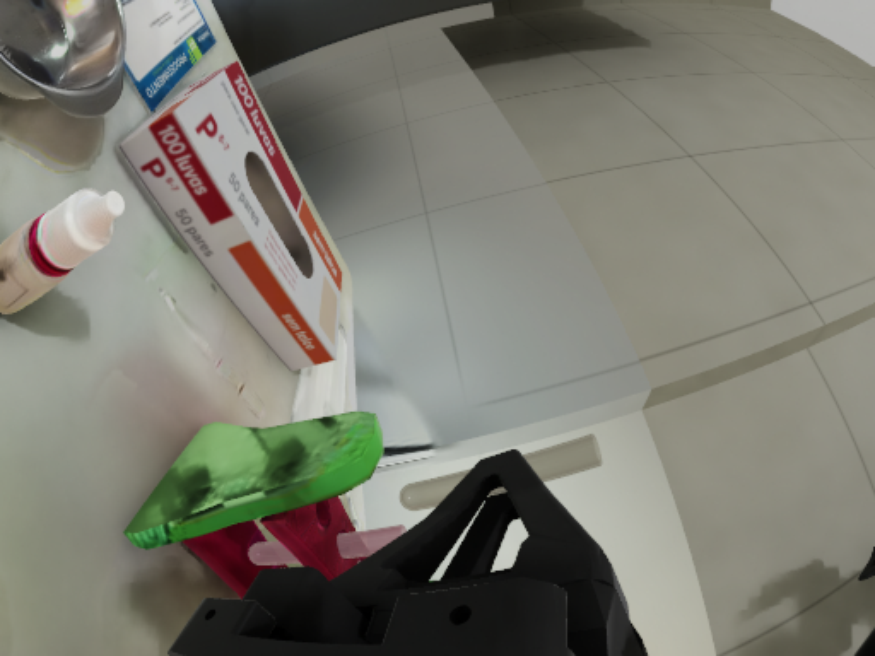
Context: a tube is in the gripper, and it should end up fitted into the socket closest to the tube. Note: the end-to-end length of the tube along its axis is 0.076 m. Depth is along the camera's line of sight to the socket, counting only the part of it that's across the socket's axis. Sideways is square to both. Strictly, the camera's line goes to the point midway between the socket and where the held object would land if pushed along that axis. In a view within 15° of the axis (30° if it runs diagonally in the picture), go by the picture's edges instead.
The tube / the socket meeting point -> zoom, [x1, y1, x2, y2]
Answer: [270, 400, 480, 610]
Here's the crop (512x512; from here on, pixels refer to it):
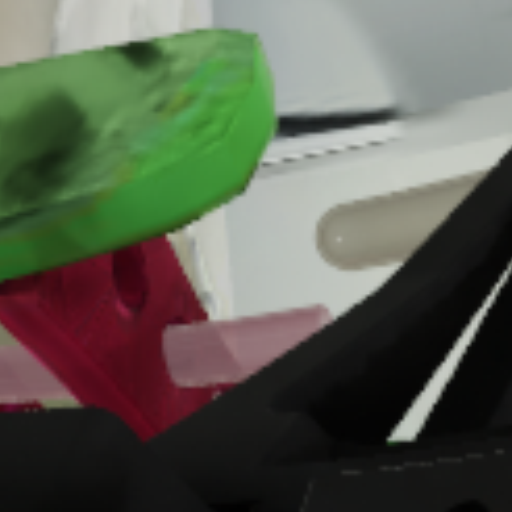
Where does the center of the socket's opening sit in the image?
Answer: (130, 270)
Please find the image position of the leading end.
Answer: (321, 242)
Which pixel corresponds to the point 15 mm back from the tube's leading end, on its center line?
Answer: (401, 226)
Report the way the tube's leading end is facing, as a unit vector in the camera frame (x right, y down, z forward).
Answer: [-0.85, 0.36, 0.39]
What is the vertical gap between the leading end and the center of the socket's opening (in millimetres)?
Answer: 31
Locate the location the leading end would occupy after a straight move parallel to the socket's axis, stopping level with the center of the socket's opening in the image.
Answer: (142, 269)
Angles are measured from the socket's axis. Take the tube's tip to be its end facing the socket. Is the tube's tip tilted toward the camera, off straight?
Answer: No.
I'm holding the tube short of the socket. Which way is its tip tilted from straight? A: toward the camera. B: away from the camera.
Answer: B
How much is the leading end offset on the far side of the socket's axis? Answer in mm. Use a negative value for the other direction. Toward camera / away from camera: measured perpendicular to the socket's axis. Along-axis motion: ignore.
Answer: 5
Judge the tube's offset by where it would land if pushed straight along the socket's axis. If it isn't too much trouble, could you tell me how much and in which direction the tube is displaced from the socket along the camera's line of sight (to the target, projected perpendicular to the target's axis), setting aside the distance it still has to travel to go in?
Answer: 5 mm away from the camera
